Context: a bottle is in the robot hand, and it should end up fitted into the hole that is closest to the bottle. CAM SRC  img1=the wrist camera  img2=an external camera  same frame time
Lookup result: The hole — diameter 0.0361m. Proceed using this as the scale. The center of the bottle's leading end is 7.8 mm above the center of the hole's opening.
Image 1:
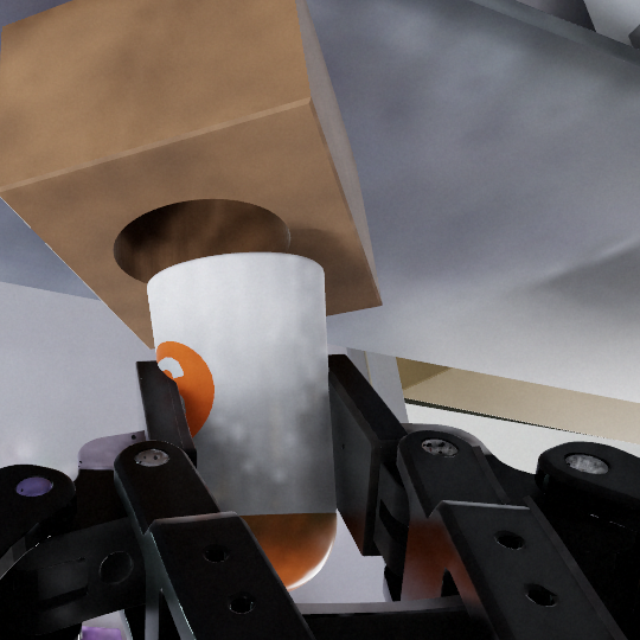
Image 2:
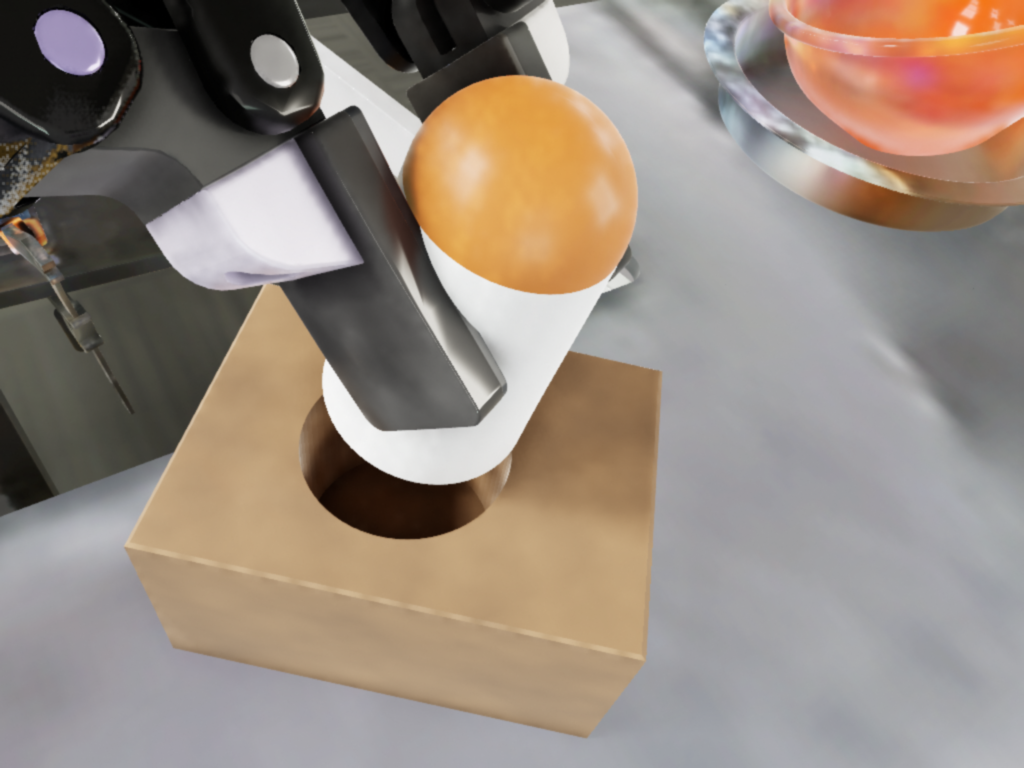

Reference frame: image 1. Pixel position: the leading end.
[233, 278]
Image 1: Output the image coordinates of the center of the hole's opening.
[200, 248]
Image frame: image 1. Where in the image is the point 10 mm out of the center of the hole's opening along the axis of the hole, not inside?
[204, 291]
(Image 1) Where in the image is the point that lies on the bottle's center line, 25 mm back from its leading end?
[244, 403]
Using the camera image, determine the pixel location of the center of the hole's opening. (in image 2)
[407, 444]
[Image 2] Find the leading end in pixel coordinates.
[426, 392]
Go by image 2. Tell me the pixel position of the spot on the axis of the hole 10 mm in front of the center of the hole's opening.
[410, 409]
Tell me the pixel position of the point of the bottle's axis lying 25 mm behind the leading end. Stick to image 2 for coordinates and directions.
[469, 302]
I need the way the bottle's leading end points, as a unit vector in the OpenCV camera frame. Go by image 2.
[-0.33, 0.52, 0.79]
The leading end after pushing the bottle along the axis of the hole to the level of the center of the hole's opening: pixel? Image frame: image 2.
[423, 419]
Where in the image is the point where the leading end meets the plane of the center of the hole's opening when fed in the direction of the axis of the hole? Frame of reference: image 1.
[230, 245]
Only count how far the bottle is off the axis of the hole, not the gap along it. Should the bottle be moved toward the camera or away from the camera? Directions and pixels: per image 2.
toward the camera
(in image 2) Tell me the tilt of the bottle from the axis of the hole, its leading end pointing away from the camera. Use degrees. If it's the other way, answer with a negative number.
+5
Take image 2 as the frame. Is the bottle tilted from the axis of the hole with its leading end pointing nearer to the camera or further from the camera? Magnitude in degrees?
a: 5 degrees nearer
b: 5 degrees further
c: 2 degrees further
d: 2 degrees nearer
b
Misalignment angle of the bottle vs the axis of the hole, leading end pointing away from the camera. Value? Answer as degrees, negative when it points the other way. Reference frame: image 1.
-12
